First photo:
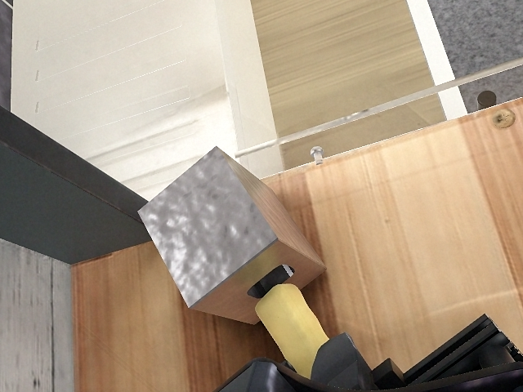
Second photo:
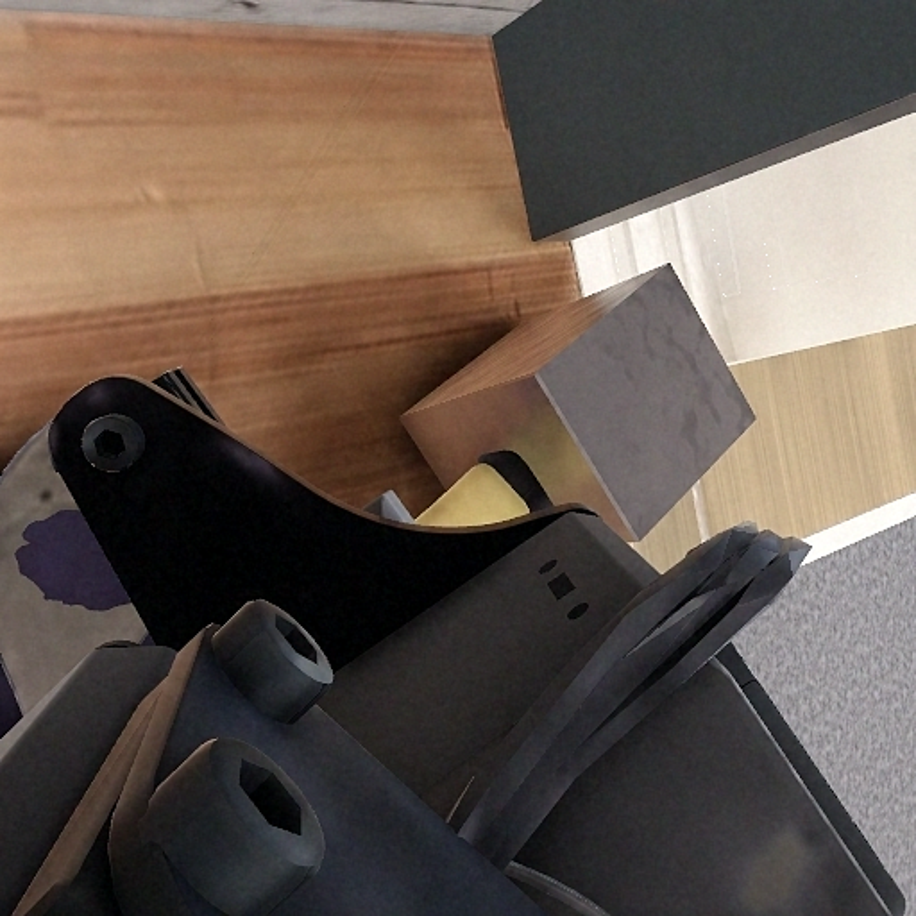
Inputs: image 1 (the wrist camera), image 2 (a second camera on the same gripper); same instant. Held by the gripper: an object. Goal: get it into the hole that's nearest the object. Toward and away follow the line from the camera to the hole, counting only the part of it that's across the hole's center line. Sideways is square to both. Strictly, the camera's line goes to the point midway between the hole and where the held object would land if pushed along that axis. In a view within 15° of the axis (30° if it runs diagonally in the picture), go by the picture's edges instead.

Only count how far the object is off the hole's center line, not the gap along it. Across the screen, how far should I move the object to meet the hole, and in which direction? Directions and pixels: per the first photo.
1.7 mm to the right
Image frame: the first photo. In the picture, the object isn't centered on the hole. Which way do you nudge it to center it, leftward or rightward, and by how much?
Rightward, 1.7 mm
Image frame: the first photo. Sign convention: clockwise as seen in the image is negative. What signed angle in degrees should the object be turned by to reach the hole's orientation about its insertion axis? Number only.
-20
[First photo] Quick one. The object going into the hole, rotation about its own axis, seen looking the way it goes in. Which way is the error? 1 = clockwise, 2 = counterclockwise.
2
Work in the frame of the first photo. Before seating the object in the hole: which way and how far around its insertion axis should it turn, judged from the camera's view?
clockwise 20°
